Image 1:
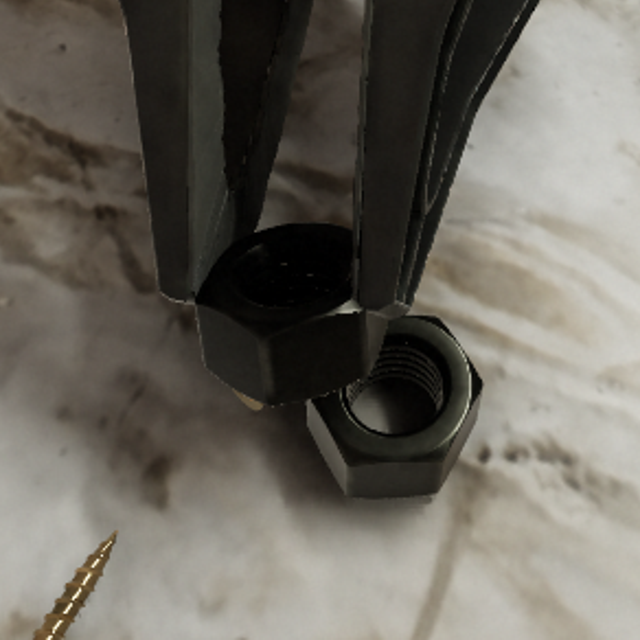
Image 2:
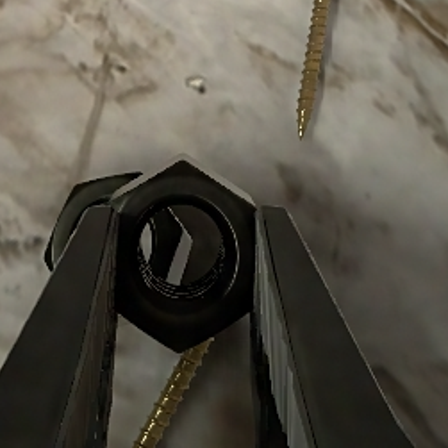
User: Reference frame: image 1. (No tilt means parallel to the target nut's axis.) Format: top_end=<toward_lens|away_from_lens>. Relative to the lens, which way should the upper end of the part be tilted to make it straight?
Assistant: top_end=toward_lens
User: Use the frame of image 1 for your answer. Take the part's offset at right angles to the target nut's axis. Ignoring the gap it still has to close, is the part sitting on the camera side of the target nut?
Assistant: No
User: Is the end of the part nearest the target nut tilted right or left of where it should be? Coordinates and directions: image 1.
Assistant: right
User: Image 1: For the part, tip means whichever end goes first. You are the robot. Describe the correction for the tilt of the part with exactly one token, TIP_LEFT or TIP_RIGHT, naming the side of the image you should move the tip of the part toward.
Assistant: TIP_LEFT
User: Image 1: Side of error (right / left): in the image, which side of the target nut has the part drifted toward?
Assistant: Left
